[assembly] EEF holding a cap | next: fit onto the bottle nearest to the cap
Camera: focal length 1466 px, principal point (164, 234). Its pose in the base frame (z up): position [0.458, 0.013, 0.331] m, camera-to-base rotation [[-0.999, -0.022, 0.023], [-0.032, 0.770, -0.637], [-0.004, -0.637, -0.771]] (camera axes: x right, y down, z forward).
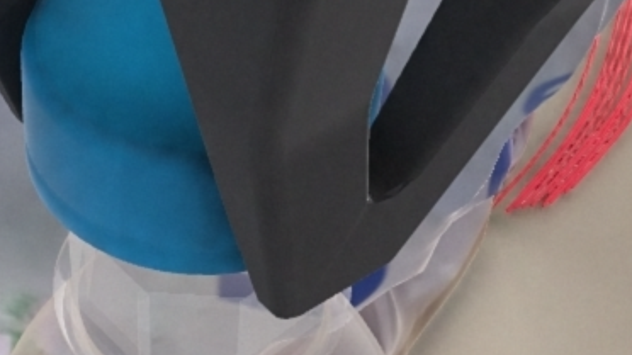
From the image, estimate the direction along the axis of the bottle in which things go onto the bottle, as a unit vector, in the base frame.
[0.00, 0.00, -1.00]
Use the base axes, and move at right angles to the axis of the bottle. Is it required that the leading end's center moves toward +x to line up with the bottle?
No
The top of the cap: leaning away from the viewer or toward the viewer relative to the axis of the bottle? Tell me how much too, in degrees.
Away, 1°
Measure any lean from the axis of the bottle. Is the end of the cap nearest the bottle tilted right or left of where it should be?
left
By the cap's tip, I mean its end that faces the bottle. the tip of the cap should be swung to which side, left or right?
right
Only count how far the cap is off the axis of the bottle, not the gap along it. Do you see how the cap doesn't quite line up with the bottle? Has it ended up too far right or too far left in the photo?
It's ended up too far left.
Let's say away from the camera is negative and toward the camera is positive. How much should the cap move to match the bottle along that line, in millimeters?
+1.7 mm
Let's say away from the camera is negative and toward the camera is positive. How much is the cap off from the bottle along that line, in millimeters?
-1.7 mm
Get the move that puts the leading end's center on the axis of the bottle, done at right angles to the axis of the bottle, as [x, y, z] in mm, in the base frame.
[-0.7, 1.7, 0.0]
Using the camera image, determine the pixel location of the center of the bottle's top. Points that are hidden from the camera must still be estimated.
(203, 203)
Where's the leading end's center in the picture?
(197, 145)
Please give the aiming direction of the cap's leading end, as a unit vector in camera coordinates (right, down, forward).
[-0.02, 0.65, 0.76]
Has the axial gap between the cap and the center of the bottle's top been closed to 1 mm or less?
No
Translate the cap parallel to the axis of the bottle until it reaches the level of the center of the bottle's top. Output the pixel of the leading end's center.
(196, 189)
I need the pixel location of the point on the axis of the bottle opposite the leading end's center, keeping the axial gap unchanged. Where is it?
(204, 159)
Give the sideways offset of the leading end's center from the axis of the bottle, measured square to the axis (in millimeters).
1.9 mm
